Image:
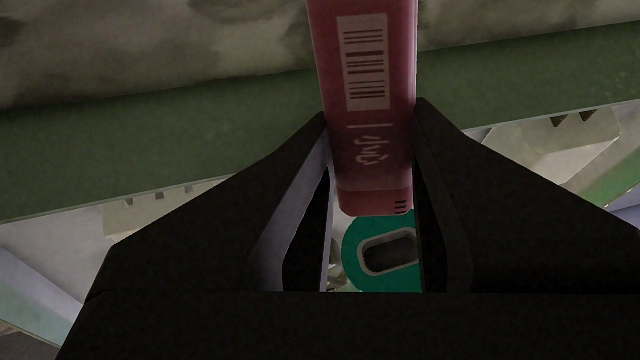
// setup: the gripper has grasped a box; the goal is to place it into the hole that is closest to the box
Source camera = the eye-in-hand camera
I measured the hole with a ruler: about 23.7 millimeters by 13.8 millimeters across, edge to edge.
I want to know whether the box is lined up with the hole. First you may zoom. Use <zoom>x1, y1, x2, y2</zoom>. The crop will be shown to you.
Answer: <zoom>180, 0, 540, 360</zoom>
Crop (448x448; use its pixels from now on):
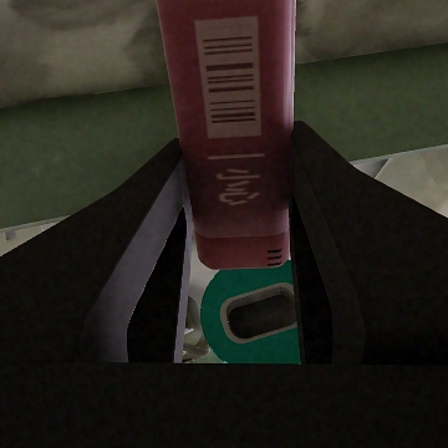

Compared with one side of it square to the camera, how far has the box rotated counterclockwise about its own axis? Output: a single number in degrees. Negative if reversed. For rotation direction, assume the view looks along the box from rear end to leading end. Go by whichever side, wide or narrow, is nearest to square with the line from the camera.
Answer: -2

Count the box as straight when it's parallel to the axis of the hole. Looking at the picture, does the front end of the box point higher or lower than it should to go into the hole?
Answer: lower

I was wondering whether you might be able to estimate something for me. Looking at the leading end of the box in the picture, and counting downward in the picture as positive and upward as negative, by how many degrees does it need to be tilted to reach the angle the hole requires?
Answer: -16°

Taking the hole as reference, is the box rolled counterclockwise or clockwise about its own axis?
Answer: Clockwise

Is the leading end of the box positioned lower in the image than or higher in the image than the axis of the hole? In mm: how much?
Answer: 6 mm lower

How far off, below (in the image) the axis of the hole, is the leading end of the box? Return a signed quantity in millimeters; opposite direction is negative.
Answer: 6

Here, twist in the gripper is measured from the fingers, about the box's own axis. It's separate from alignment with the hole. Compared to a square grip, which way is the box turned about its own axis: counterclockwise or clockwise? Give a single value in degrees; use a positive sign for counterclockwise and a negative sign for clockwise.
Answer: 2
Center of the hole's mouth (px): [262, 312]
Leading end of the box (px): [244, 254]
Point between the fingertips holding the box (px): [238, 156]
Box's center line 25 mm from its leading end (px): [239, 183]
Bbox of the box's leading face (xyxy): [201, 236, 287, 272]
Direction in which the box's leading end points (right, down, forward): [0.12, 0.59, 0.80]

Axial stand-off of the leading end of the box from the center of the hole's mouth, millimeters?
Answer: Hard to tell from nearly end-on: probably 71 to 96 mm. A side view would settle it.
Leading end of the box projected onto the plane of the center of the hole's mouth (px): [253, 330]
